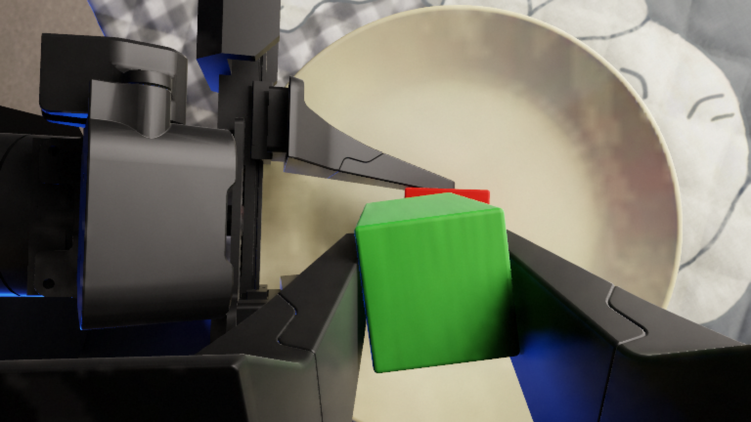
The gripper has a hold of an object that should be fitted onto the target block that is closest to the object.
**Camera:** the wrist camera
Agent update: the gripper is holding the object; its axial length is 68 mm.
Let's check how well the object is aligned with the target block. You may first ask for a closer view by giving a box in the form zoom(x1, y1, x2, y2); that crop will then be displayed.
zoom(300, 150, 520, 370)
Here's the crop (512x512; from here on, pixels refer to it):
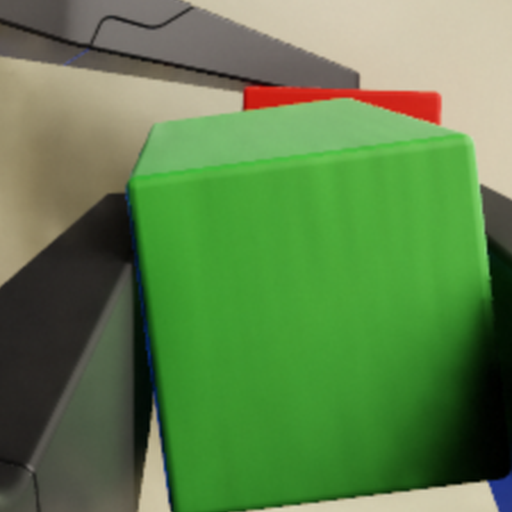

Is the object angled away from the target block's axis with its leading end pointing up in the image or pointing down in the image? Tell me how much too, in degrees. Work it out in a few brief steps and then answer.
Leading end at (263,210)
50 mm back along its center line: (299,285)
If it were straight, that would be at (242,241)
The difference has a component of 43.9 px down in the image
At about 10.57 px/mm, that's 43.9 / 10.57 = 4.2 mm
Its back end leans asin(4.2 / 50) = 5° that way, so its leading end points up in the image
Answer: up, 5°

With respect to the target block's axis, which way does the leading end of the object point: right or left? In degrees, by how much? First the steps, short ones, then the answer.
Leading end at (263,210)
50 mm back along its center line: (299,285)
If it were straight, that would be at (242,241)
The difference has a component of 56.2 px right
At about 10.6 px/mm, that's 56.2 / 10.6 = 5.3 mm
Its back end leans asin(5.3 / 50) = 6° that way, so its leading end points left
Answer: left, 6°

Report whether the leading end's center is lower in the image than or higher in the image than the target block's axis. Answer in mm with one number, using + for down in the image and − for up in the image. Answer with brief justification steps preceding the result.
Leading end at (263,210), target block at (338,188)
Gap along the axis ≈ 27.9 mm
Pushed straight on, it lands at (270,200)
Its miss has a component of 13.3 px down in the image
Scale that way ≈ 6.19 px/mm
Offset = 13.3 / 6.19 = 2.1 mm
Answer: 2.1

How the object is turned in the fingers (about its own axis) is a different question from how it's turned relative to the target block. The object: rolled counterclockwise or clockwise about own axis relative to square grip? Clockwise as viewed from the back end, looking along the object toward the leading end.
counterclockwise

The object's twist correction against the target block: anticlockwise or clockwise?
The twist correction is clockwise.

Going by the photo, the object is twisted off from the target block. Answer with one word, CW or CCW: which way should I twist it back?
CW

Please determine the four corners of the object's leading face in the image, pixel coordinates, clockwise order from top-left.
(150,123), (351,96), (375,297), (177,323)

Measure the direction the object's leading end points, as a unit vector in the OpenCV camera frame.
[0.01, -0.08, 1.00]
